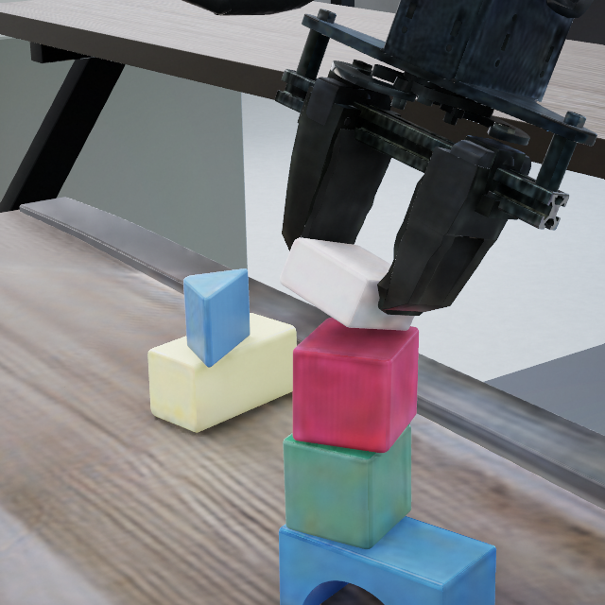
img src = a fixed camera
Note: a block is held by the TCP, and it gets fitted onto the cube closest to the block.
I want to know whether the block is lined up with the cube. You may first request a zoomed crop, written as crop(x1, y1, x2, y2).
crop(180, 170, 440, 430)
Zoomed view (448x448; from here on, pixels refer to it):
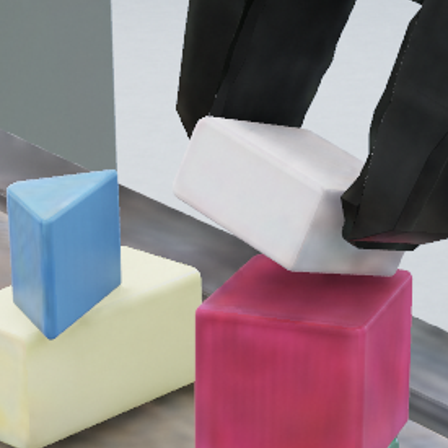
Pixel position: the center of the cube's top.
(305, 287)
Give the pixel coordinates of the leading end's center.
(281, 236)
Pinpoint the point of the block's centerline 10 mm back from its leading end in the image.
(303, 183)
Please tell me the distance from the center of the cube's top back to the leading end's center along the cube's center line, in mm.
8.2
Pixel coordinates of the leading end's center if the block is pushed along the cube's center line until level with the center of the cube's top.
(282, 281)
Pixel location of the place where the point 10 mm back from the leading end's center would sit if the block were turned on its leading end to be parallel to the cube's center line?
(281, 180)
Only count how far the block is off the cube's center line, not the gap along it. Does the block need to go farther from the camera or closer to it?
Closer to the camera, by 2.9 mm.
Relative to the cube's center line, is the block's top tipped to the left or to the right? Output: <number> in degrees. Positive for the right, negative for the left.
22
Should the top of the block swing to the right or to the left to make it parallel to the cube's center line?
Left
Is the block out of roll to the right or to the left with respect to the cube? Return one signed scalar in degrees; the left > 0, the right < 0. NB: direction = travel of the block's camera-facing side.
23
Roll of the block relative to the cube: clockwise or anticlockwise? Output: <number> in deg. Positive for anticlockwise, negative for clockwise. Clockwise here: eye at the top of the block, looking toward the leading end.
-23
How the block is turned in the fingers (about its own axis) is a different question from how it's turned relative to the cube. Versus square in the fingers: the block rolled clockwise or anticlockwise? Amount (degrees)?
1 deg clockwise
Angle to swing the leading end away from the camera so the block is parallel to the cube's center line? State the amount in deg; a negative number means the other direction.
4
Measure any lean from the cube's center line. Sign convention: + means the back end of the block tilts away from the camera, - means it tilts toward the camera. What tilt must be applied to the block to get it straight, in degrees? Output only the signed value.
-4
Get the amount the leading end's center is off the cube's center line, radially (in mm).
4.9
